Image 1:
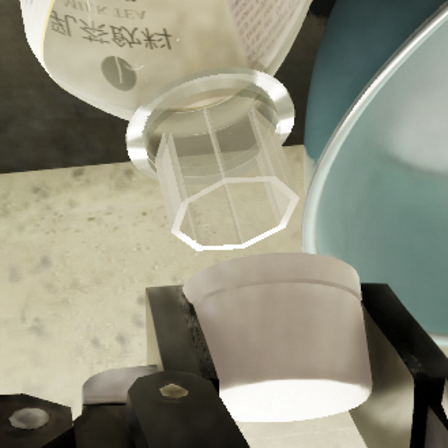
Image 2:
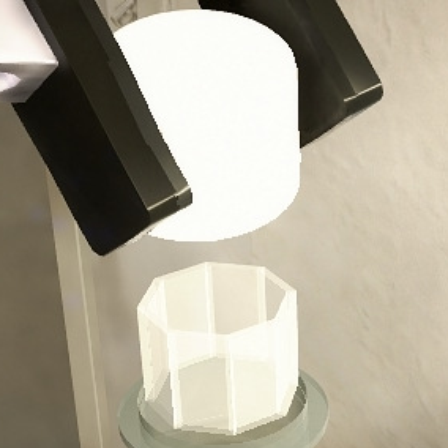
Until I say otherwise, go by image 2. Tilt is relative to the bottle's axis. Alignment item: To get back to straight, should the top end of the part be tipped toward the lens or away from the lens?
The top end should be tipped 11.8° away from the lens.
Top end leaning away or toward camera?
toward
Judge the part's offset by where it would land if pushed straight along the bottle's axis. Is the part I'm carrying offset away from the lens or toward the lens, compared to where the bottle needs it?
It's offset away from the lens.
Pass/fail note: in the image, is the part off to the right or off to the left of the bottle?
Off to the left
